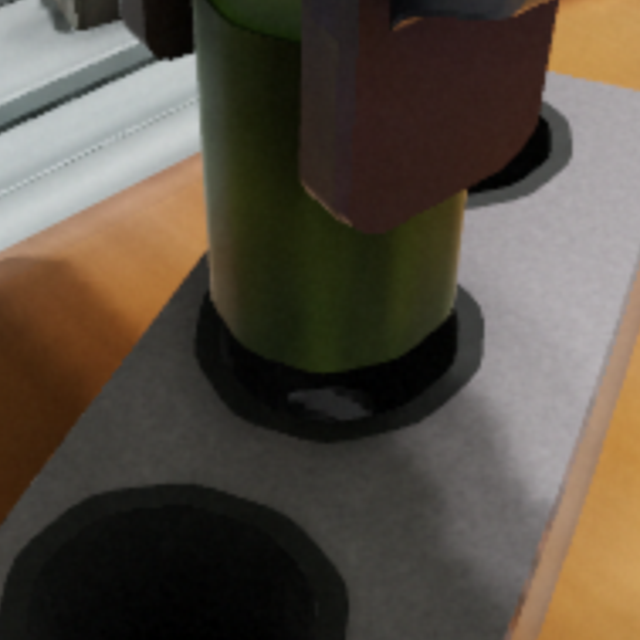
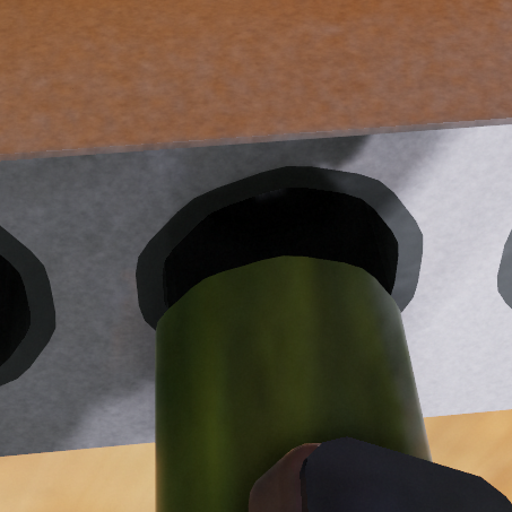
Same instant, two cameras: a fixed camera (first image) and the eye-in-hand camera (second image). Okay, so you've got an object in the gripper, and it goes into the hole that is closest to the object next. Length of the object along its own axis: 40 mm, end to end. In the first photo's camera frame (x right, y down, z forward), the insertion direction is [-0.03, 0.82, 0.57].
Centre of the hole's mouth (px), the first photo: (338, 330)
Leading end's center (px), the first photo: (332, 278)
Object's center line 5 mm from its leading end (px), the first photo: (333, 244)
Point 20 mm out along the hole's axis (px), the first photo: (338, 193)
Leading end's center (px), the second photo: (280, 341)
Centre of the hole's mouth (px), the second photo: (283, 278)
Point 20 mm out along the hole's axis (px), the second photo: (309, 418)
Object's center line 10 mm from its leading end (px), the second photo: (288, 417)
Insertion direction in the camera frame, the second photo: [-0.11, -0.68, 0.73]
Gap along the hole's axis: 9.4 mm
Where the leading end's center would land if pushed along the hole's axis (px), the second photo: (269, 279)
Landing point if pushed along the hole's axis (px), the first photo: (332, 339)
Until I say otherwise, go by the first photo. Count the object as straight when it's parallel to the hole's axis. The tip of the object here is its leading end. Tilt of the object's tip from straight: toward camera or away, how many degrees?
Away, 3°
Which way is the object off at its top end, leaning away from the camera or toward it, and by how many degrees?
Toward the camera, 3°
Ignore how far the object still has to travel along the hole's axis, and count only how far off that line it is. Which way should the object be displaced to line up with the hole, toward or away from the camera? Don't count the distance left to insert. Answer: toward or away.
away
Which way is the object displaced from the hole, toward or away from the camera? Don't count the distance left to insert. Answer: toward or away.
toward
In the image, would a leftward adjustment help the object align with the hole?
No
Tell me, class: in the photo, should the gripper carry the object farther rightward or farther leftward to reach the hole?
It should carry it farther rightward.
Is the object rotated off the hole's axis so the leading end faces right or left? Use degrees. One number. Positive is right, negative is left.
-1
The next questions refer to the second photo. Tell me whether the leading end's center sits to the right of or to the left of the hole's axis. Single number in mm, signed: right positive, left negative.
-1.6
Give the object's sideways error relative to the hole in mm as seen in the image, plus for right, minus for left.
-1.6 mm
